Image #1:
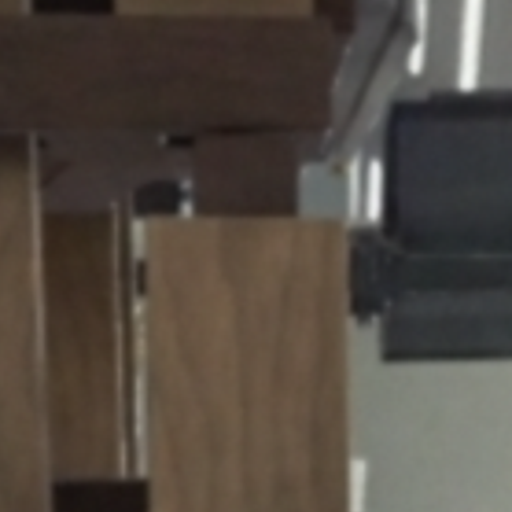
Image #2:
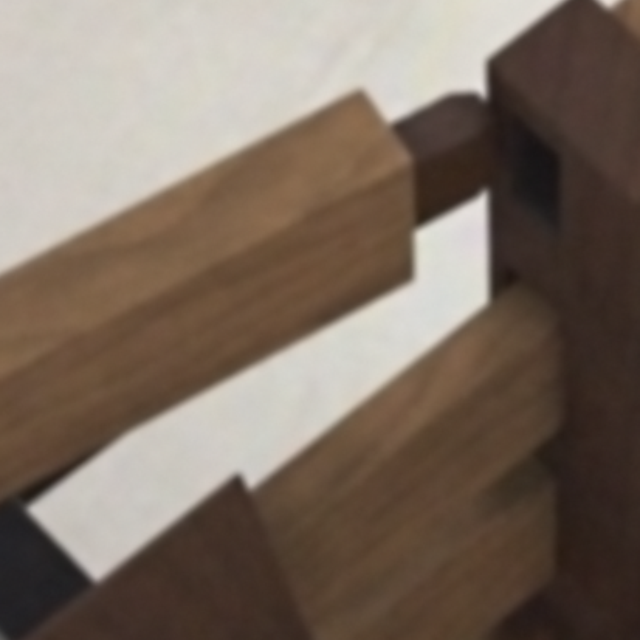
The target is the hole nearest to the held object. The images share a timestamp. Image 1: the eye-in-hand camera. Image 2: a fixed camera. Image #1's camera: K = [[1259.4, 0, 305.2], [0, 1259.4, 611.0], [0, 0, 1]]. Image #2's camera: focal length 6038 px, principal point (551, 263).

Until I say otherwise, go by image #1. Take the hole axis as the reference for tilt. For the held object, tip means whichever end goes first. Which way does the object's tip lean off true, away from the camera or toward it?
Away

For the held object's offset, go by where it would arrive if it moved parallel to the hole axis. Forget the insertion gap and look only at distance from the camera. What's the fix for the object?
Move it away from the camera.

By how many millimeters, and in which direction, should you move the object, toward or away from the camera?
5.4 mm away from the camera

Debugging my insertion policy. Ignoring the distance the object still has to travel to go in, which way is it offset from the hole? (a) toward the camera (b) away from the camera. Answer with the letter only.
a

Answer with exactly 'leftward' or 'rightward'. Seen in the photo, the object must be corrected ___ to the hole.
leftward

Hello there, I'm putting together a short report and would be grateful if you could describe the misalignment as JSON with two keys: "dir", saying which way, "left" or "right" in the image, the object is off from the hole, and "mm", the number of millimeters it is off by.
{"dir": "right", "mm": 1.9}
